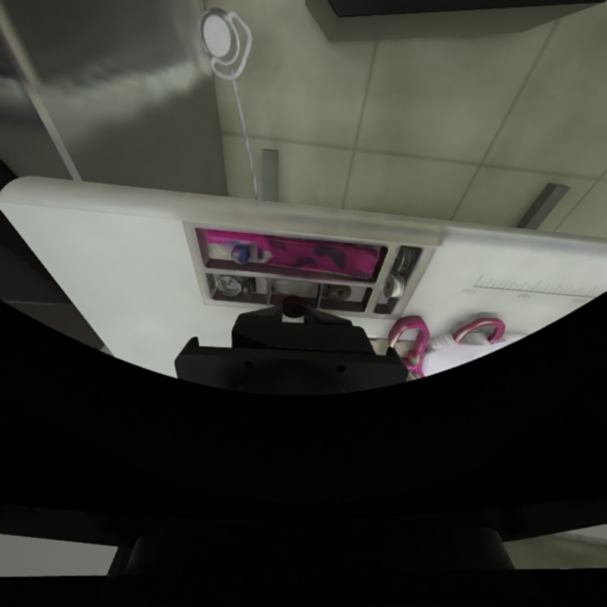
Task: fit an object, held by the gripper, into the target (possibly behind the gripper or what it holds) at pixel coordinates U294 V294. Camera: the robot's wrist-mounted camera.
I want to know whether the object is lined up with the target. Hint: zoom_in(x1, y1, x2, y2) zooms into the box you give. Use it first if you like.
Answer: zoom_in(250, 230, 360, 340)
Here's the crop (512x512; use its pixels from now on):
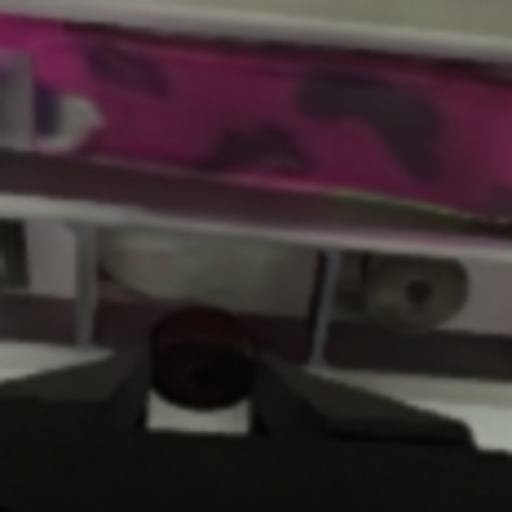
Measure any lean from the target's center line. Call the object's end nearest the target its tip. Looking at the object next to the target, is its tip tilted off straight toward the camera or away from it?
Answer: Its tip is tilted off toward the camera.
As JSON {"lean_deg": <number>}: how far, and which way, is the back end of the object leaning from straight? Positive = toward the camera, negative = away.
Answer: {"lean_deg": -6}
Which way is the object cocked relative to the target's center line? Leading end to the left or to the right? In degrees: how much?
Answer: 0°
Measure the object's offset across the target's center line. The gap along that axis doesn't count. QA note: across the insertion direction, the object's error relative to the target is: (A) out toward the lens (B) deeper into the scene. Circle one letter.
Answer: B
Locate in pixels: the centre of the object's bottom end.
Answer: (204, 343)
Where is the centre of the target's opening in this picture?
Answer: (204, 299)
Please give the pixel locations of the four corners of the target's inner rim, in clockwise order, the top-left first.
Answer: (86, 225), (332, 247), (309, 366), (86, 348)
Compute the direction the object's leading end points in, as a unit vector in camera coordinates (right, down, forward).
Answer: [0.01, -0.73, 0.68]
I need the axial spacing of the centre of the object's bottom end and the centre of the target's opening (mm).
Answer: 4 mm
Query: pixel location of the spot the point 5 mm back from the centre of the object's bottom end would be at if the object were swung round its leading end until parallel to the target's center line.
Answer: (202, 361)
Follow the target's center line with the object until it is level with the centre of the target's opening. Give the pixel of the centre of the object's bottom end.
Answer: (204, 331)
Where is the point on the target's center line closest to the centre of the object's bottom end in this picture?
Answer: (203, 311)
